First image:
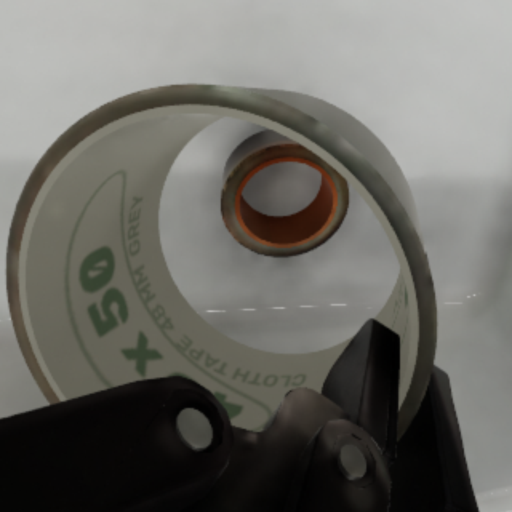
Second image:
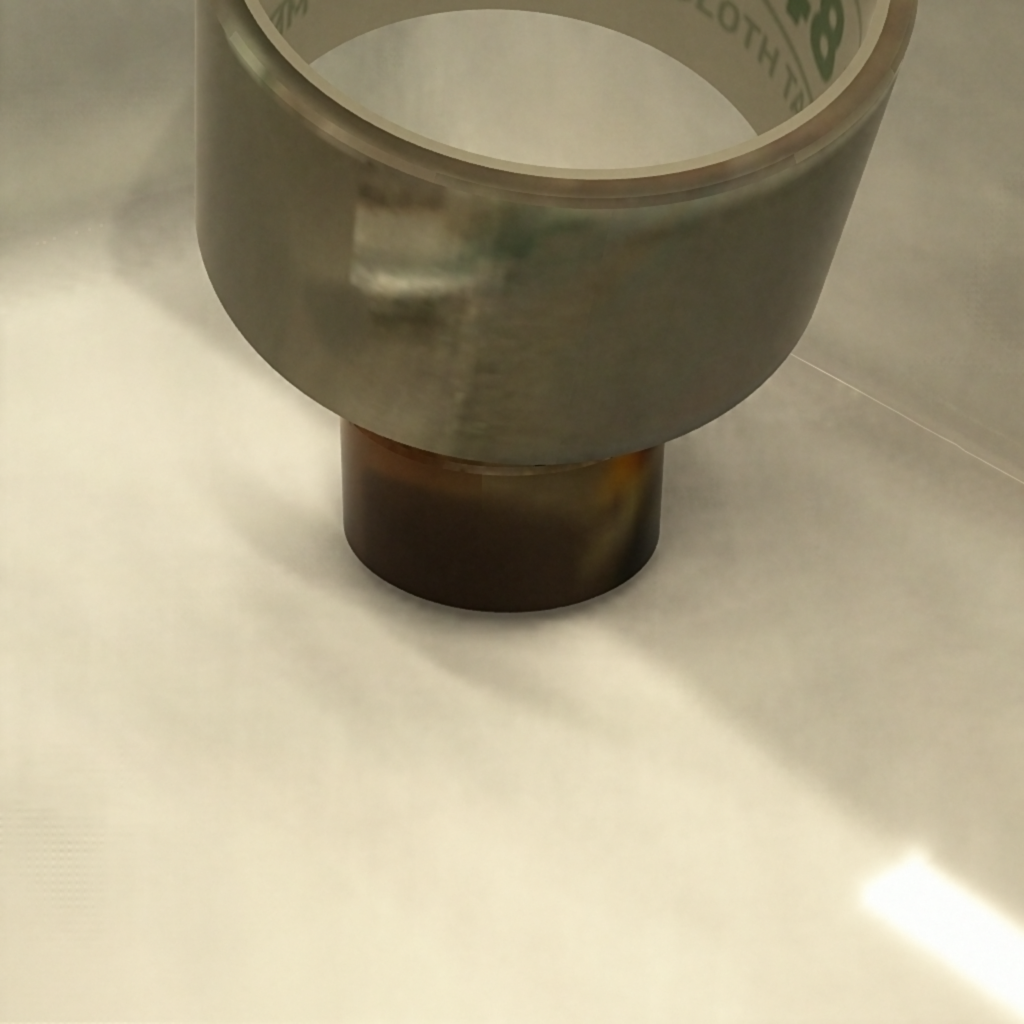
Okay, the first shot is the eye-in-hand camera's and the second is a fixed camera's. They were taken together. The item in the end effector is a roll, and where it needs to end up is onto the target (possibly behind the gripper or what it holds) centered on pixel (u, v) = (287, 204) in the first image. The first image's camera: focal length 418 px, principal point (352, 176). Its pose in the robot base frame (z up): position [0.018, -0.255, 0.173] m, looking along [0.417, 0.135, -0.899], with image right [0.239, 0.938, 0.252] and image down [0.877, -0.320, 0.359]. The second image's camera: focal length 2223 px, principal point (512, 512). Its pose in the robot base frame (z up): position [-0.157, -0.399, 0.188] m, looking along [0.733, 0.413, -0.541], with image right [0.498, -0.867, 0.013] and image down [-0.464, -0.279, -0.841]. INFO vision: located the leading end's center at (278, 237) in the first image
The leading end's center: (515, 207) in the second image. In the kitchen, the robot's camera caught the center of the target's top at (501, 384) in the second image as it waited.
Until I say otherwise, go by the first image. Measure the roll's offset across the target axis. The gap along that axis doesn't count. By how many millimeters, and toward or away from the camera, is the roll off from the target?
5.0 mm toward the camera.

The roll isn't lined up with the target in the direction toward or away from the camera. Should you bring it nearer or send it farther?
Farther

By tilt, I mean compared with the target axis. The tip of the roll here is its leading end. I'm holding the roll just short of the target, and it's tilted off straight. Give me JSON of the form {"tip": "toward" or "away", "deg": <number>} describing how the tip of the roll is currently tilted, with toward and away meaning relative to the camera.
{"tip": "away", "deg": 15}

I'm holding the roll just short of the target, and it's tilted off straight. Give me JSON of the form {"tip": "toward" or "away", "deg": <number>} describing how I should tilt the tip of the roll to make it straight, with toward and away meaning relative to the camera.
{"tip": "toward", "deg": 15}

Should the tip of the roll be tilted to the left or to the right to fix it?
The tip should be tilted to the left.

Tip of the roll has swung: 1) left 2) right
2
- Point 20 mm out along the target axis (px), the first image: (294, 229)
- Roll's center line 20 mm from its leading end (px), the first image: (257, 263)
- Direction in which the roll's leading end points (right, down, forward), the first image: [0.09, -0.18, 0.98]
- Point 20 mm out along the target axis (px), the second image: (503, 260)
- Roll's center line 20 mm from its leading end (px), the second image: (534, 100)
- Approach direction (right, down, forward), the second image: [-0.01, 0.84, 0.54]
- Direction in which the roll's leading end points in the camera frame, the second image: [-0.12, 0.57, 0.81]
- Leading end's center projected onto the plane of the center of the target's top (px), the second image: (512, 410)
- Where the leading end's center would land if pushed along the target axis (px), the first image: (270, 195)
